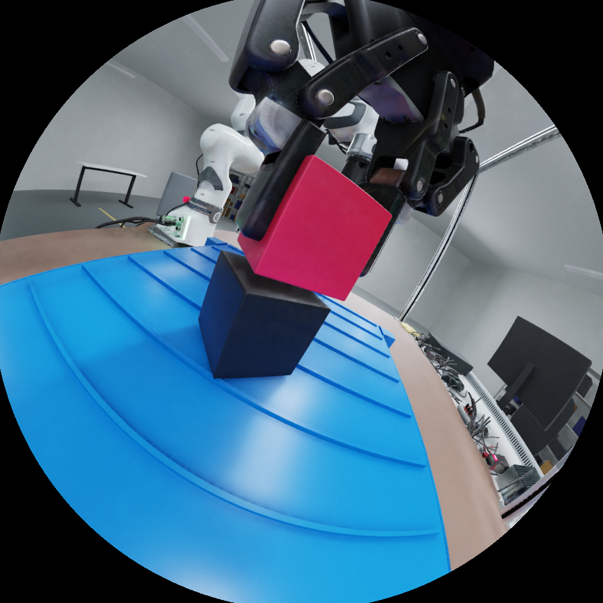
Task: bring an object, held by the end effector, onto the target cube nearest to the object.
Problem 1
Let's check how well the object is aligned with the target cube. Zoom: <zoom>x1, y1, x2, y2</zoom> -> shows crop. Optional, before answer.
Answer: <zoom>170, 130, 400, 360</zoom>
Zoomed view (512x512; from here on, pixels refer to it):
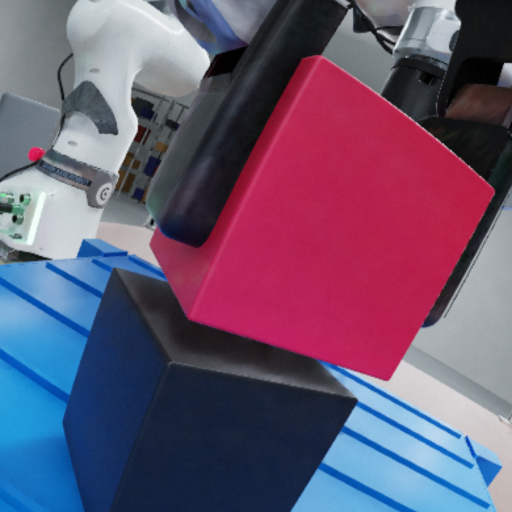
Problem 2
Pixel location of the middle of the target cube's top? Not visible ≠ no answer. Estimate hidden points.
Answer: (230,328)
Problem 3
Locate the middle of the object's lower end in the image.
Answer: (259,307)
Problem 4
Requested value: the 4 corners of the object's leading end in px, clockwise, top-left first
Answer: (147,245), (299,300), (389,383), (186,321)
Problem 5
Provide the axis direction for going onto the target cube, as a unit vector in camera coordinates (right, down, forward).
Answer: [-0.45, 0.84, 0.31]
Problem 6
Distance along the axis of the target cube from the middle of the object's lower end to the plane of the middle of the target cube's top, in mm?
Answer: 5.1 mm
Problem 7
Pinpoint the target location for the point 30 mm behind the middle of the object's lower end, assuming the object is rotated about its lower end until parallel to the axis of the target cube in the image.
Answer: (342,147)
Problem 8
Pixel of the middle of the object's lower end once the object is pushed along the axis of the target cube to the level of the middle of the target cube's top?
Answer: (246,334)
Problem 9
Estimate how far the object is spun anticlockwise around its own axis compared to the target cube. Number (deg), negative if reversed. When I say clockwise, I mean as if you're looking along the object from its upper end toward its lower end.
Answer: -7
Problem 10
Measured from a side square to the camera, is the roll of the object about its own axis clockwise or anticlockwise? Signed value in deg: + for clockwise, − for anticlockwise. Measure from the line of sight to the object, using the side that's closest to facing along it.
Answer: -28
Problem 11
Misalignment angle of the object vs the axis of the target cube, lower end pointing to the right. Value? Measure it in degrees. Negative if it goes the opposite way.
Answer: 0
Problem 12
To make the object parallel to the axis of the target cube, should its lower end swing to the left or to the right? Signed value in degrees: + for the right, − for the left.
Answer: 0
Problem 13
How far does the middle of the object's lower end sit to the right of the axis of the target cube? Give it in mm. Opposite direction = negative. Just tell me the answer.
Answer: 2.9
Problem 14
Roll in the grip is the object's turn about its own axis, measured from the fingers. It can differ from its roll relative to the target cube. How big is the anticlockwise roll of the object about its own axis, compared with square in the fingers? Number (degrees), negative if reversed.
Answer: -2
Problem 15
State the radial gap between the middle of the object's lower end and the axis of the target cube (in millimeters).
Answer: 3.1 mm
